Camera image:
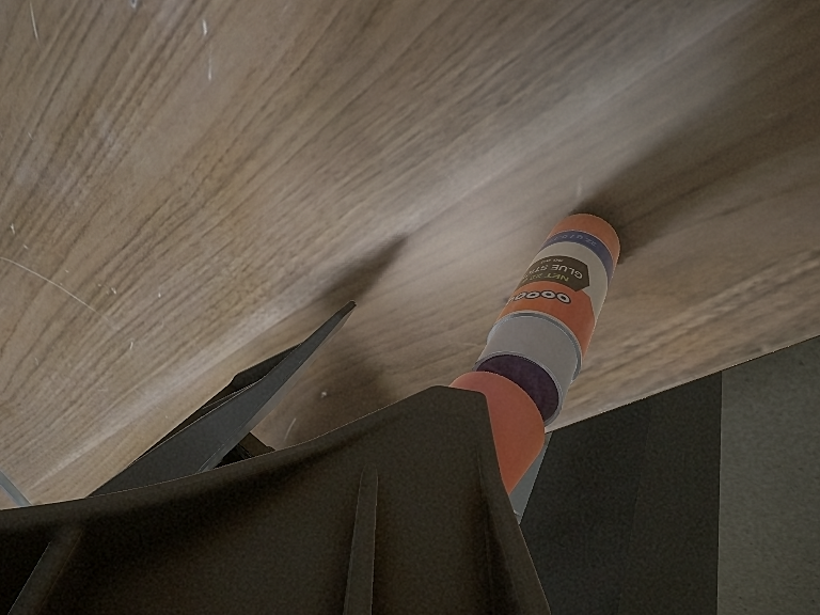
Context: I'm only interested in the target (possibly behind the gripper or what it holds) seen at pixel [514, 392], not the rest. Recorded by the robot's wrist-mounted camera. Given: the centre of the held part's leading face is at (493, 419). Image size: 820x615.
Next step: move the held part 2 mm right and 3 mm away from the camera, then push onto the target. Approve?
No. That move goes the wrong way. Swing the held part's back end 9.5° right, pivoting on its leading end. Shift the held part 2 mm right and 3 mm toward the camera. Then guide it straight on.
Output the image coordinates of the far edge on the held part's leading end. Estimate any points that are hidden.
(477, 454)
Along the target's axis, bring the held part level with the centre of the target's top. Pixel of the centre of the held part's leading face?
(503, 398)
